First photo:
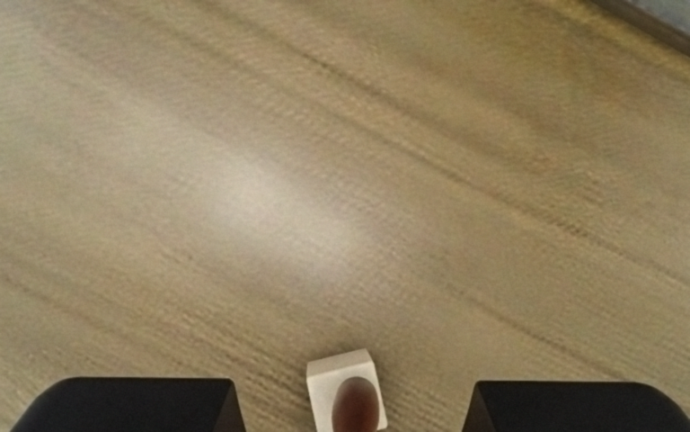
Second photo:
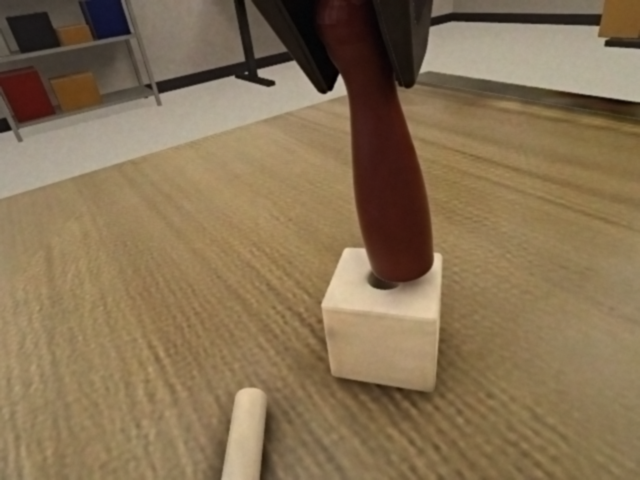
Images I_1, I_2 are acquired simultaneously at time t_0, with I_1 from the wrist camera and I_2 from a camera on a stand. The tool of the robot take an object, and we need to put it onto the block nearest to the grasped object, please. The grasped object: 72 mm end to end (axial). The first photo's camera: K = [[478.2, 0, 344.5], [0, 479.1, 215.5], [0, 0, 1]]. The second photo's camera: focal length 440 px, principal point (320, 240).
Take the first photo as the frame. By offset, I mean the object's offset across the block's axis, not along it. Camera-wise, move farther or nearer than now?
Farther
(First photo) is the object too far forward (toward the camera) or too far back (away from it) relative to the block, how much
too far forward, 2.5 mm
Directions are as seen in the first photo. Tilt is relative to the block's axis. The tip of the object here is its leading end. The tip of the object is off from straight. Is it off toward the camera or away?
toward
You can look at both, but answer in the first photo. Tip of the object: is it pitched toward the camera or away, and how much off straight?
Toward, 2°
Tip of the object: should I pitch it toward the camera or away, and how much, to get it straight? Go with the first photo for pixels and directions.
Away, 2°
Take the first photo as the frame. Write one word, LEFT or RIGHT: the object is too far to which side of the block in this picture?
RIGHT
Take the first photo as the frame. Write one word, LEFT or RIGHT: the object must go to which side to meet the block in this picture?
LEFT
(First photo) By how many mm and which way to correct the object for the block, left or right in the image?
4.6 mm left
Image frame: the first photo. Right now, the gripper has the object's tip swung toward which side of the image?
Right
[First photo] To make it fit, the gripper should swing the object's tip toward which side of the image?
Left
